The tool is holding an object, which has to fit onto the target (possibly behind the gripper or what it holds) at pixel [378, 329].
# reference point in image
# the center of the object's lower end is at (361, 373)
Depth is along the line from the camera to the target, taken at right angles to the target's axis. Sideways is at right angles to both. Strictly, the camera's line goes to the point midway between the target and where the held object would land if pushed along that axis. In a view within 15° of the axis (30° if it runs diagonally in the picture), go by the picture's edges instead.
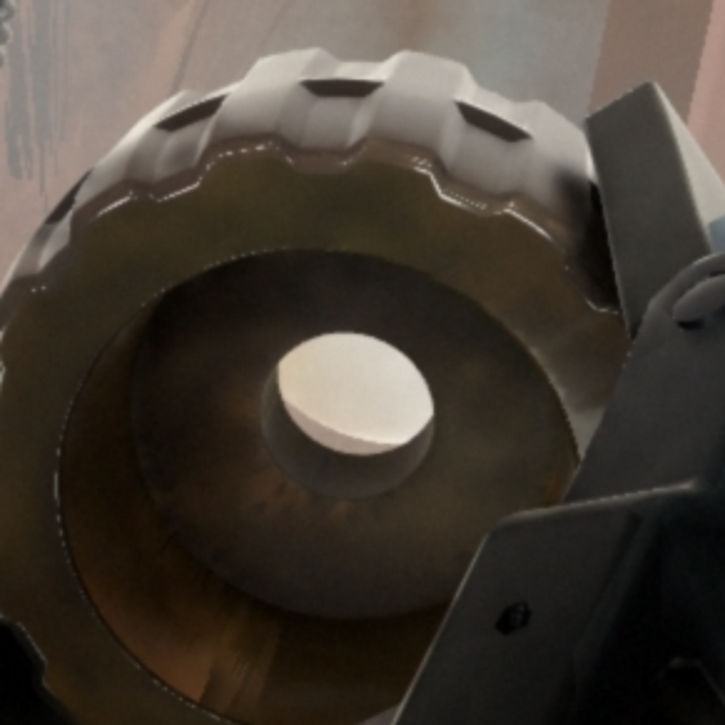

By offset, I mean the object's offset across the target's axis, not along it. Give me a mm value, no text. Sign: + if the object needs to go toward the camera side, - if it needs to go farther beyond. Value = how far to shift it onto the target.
3
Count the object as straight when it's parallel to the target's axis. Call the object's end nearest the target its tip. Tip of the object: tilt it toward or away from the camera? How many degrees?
Toward, 5.1°
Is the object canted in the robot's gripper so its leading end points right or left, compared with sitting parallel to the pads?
Left
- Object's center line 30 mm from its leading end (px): (321, 494)
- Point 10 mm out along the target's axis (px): (362, 369)
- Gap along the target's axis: 5 mm
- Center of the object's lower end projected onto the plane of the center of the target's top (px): (369, 351)
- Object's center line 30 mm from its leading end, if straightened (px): (302, 520)
